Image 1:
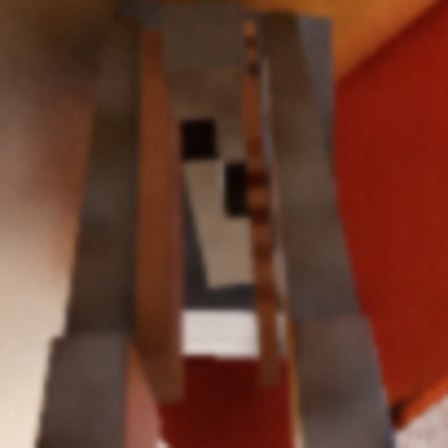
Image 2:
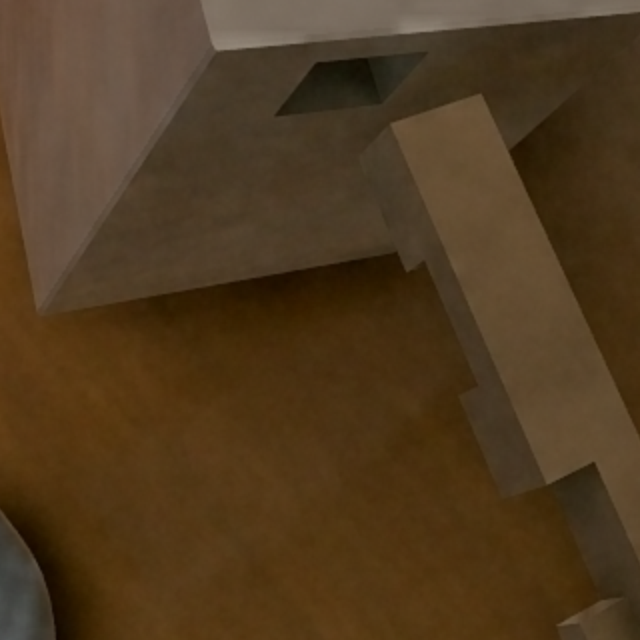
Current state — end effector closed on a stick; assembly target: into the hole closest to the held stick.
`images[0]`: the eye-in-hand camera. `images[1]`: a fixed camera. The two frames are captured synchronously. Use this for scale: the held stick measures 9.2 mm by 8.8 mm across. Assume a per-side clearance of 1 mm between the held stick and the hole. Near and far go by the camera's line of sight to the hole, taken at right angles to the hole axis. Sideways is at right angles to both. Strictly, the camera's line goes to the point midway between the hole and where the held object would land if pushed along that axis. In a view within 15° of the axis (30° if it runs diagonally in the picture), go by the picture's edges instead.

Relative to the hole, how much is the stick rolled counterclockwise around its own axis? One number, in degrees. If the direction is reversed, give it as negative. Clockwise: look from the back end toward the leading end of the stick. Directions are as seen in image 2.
+6
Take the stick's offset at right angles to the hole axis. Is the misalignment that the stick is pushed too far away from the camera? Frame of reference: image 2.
Yes
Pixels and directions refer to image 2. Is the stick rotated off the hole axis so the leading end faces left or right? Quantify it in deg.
Left, 6°
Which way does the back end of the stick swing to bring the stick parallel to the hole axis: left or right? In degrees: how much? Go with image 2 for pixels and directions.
Left, 6°
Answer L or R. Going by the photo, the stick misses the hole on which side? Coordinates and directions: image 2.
R
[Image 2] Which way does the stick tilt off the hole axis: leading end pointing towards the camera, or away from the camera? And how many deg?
Towards, 7°
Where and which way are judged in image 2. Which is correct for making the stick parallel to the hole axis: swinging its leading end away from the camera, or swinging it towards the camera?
Away
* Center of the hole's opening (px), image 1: (254, 262)
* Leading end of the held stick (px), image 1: (233, 260)
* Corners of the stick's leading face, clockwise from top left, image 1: (206, 240), (256, 235), (260, 282), (209, 287)
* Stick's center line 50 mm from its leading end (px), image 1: (216, 132)
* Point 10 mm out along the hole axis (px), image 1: (261, 247)
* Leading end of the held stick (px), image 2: (418, 125)
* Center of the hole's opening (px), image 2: (350, 84)
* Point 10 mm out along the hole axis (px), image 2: (383, 189)
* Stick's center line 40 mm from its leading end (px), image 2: (621, 585)
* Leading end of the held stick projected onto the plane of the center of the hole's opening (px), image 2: (401, 72)
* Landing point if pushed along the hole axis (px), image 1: (230, 268)
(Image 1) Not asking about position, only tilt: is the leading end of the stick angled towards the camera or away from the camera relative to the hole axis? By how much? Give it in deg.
0°
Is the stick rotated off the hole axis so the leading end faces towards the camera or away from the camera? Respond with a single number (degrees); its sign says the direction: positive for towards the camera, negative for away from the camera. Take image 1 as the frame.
0
